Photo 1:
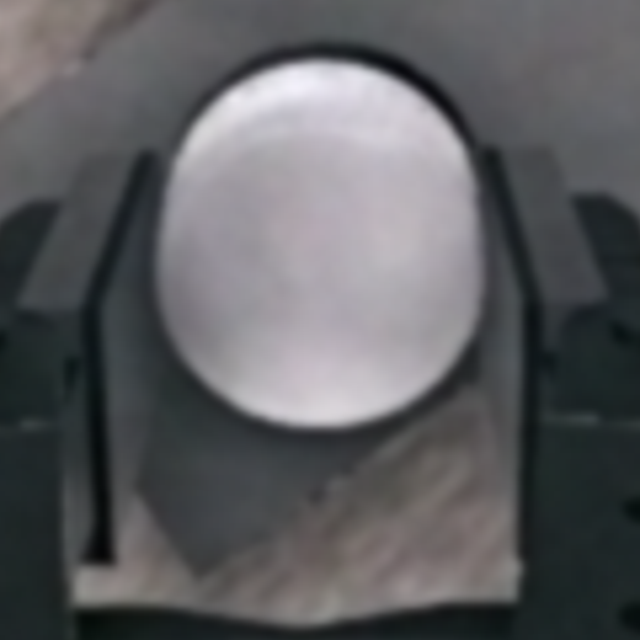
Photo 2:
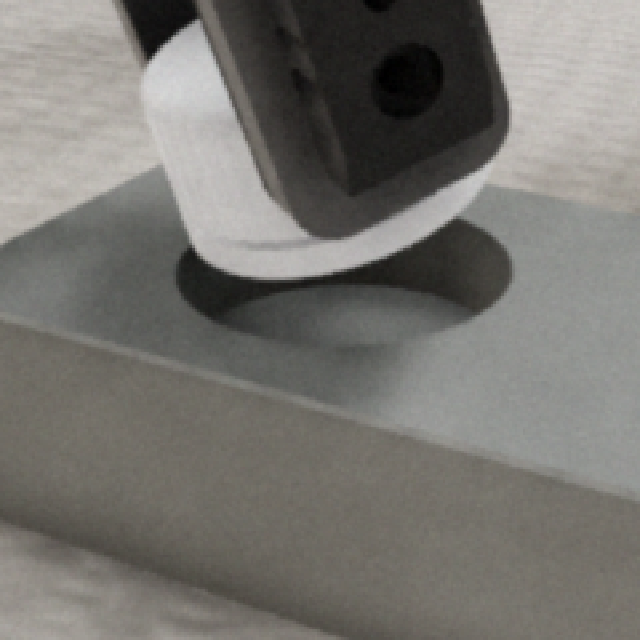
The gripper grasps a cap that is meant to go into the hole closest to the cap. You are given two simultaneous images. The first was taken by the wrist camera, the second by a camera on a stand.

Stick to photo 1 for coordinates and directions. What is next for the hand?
Tilt the cap's rear end 17° toward the top of the picture, pivoting on its leading end. Then guide it straight in.
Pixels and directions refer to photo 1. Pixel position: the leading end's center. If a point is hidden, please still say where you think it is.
(322, 209)
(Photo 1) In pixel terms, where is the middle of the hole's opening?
(326, 200)
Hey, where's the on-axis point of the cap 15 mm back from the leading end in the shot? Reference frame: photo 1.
(319, 266)
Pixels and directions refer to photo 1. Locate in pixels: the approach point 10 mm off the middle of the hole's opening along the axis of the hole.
(324, 206)
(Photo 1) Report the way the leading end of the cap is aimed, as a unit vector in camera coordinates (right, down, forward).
[0.01, -0.21, 0.98]
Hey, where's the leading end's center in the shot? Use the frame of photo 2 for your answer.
(342, 187)
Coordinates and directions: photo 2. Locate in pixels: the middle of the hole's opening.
(346, 265)
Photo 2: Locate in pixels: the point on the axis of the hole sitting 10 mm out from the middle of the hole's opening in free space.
(347, 176)
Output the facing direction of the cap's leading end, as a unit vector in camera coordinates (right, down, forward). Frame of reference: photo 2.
[0.20, 0.87, 0.45]
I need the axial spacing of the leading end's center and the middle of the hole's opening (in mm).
8.8 mm
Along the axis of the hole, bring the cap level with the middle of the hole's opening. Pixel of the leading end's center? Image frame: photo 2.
(342, 265)
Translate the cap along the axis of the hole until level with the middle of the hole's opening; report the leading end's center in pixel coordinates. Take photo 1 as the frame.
(324, 204)
